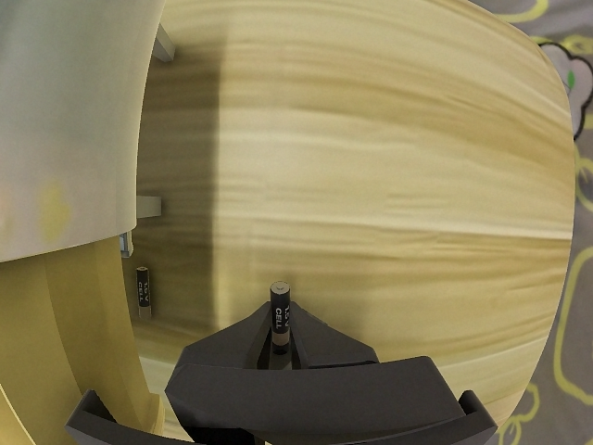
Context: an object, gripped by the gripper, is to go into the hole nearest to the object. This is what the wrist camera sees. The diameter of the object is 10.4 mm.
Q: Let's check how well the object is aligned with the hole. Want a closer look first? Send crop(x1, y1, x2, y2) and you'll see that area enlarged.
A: crop(240, 290, 340, 390)
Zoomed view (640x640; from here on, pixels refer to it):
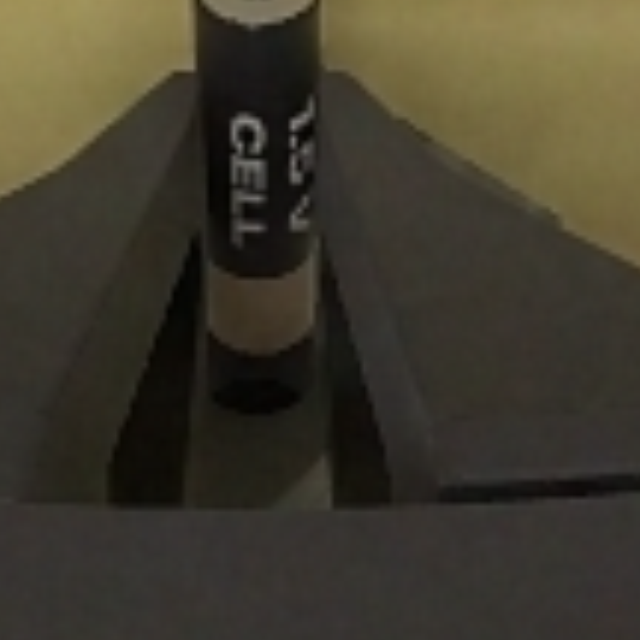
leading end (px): (259, 313)
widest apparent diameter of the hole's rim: 127 px
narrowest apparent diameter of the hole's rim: 103 px
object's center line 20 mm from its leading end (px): (258, 179)
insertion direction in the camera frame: [-0.04, 0.86, 0.52]
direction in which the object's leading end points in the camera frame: [-0.04, 0.88, 0.47]
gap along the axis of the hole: 3.2 mm
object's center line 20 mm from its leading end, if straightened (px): (259, 188)
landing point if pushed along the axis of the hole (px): (259, 331)
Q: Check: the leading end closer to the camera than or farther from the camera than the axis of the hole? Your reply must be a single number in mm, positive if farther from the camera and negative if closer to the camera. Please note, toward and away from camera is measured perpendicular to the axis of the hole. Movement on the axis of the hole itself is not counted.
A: 3.6
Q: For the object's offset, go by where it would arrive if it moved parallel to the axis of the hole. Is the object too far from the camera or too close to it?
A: Too far from the camera, by 3.6 mm.
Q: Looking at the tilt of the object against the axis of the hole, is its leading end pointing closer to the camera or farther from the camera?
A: closer
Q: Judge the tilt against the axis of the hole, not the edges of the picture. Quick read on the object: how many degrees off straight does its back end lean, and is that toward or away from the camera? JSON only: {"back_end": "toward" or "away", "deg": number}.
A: {"back_end": "away", "deg": 3.0}
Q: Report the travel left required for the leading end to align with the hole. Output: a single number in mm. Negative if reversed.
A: 0.3
